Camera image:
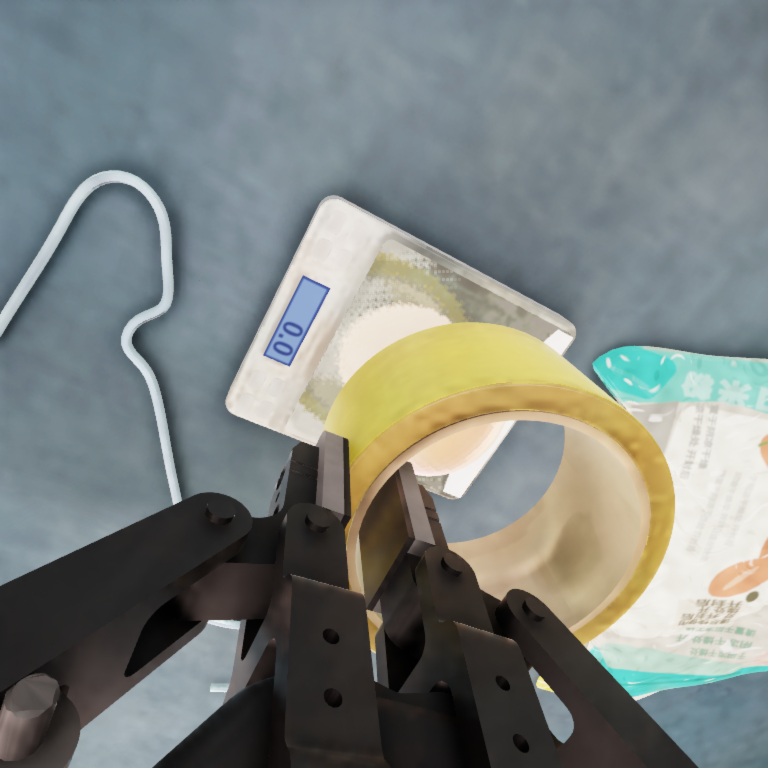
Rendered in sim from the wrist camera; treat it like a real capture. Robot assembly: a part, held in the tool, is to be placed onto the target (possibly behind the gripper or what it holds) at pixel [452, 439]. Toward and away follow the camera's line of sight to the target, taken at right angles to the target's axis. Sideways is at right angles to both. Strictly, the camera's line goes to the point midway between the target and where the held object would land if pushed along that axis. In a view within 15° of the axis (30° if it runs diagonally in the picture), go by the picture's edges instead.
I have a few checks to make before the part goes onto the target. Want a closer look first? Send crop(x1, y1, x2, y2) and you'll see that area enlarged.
crop(270, 200, 670, 600)
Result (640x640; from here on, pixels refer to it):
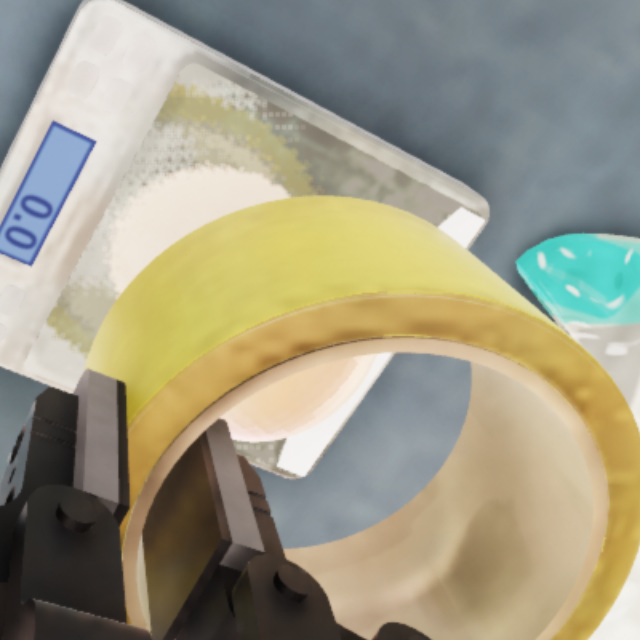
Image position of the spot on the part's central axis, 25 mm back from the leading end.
[328, 470]
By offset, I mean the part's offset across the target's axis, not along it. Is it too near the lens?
No
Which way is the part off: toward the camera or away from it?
Away from the camera, 6 mm.
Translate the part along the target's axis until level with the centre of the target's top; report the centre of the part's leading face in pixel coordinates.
[300, 405]
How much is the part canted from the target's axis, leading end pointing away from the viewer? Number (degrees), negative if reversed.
1
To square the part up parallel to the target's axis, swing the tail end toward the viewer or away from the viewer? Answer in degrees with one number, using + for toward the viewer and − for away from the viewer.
-1
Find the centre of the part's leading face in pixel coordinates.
[301, 407]
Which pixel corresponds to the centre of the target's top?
[291, 383]
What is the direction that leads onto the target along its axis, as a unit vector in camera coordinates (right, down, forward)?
[-0.10, -0.40, 0.91]
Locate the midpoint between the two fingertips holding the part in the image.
[133, 459]
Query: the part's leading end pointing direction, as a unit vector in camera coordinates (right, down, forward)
[-0.10, -0.39, 0.92]
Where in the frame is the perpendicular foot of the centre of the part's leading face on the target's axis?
[292, 385]
